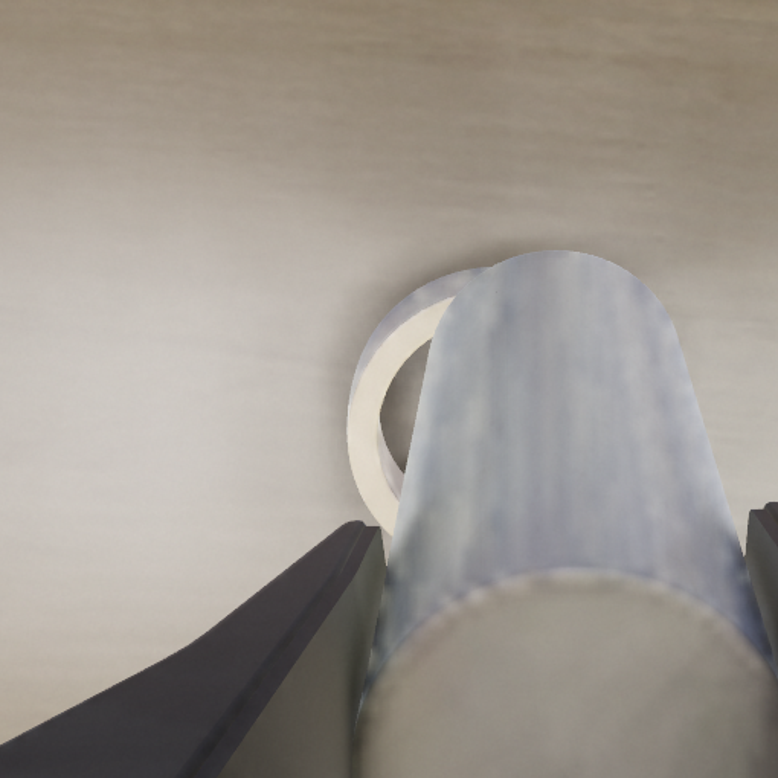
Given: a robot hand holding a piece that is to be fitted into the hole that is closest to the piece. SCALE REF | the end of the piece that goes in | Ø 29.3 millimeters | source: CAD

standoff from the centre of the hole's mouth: 3.58 cm
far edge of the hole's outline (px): (525, 544)
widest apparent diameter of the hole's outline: 240 px
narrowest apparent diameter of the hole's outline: 226 px
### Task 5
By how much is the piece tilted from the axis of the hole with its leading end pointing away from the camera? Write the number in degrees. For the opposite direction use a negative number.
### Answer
-1
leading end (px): (555, 372)
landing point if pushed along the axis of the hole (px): (532, 301)
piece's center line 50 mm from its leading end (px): (565, 545)
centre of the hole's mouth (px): (497, 433)
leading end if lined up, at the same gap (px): (515, 526)
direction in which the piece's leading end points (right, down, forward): [-0.05, -0.19, 0.98]
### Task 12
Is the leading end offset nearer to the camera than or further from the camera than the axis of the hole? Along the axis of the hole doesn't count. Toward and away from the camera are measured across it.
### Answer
nearer
